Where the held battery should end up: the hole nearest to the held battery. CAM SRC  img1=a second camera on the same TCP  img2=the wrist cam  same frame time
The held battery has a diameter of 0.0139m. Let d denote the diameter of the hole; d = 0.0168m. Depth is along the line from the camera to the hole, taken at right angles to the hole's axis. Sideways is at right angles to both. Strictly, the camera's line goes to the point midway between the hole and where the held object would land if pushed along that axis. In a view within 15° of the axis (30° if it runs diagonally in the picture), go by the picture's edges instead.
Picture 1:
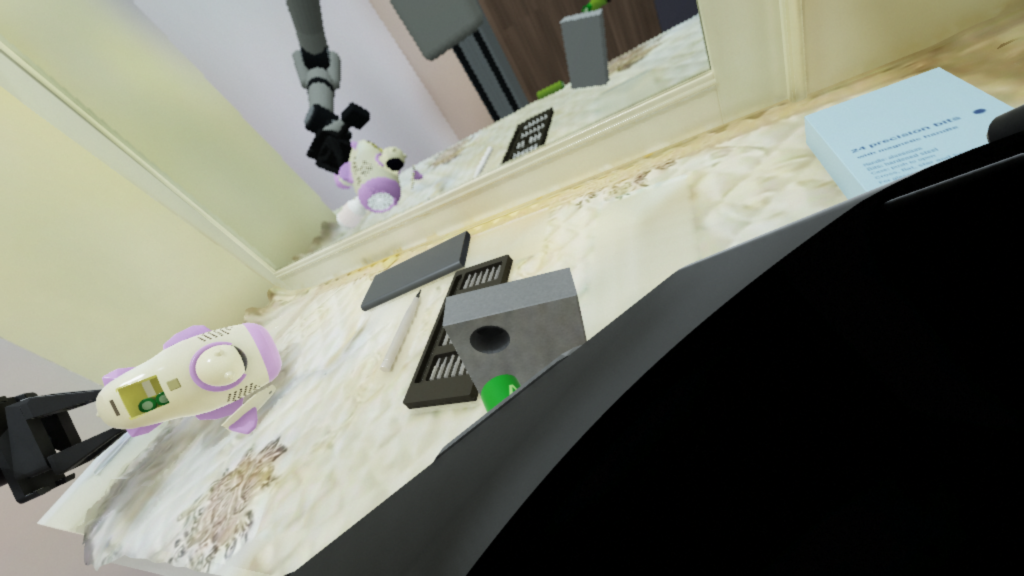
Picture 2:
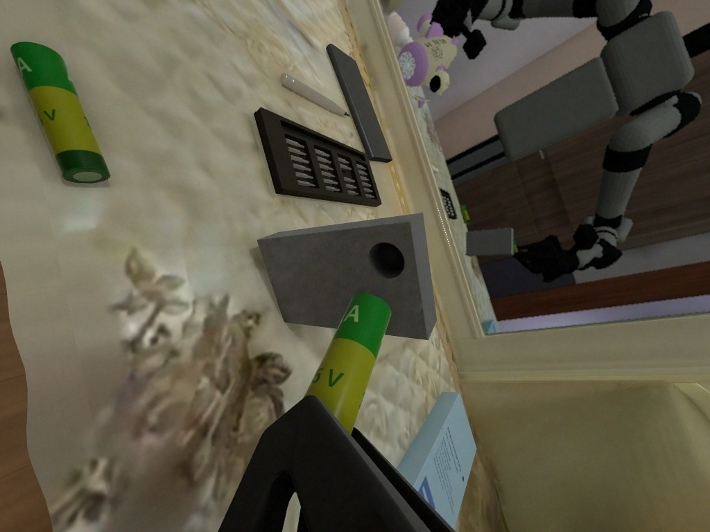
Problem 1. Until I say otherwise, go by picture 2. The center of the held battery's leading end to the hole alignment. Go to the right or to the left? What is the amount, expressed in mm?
Left, 8.1 mm
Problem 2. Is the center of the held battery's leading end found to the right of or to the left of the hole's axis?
Right
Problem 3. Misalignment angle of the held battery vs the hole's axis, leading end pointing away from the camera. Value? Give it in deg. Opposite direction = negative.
-12
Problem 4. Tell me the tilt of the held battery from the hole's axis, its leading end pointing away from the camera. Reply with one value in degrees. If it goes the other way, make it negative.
-12
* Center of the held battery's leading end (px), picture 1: (498, 387)
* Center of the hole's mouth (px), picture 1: (490, 340)
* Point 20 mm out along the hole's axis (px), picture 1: (490, 378)
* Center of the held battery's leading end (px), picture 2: (372, 304)
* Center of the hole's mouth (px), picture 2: (385, 260)
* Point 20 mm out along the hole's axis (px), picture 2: (365, 279)
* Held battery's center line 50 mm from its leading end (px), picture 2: (296, 488)
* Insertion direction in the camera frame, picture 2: [0.48, -0.36, 0.80]
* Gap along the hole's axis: 29.8 mm
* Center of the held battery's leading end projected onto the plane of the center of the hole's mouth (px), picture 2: (401, 271)
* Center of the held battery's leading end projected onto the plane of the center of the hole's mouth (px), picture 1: (497, 326)
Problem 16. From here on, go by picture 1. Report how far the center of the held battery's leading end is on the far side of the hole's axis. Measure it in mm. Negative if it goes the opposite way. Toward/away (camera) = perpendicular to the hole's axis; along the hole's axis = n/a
-7.7
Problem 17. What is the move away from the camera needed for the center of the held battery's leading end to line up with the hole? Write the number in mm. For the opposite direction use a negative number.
7.7
